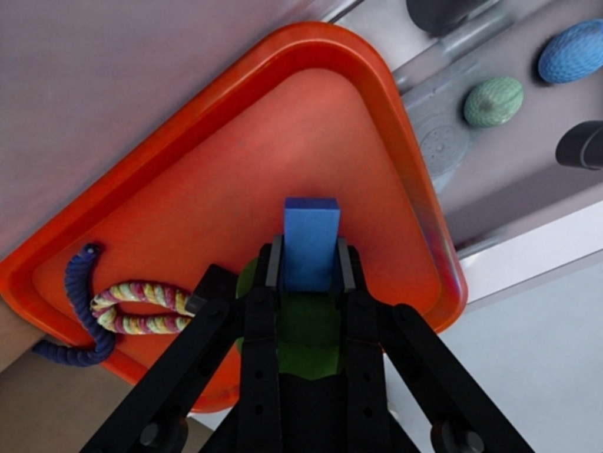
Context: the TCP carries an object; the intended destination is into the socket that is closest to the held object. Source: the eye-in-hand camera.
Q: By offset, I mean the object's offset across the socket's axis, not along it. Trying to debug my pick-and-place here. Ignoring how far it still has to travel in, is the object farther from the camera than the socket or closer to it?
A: Closer
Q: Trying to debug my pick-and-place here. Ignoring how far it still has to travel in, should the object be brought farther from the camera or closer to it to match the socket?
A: Farther
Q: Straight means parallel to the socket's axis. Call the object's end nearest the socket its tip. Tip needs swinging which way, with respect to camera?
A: Toward the camera.
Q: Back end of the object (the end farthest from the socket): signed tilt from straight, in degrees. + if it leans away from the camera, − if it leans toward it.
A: -6°
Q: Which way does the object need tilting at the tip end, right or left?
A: Left
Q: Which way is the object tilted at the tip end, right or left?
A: Right
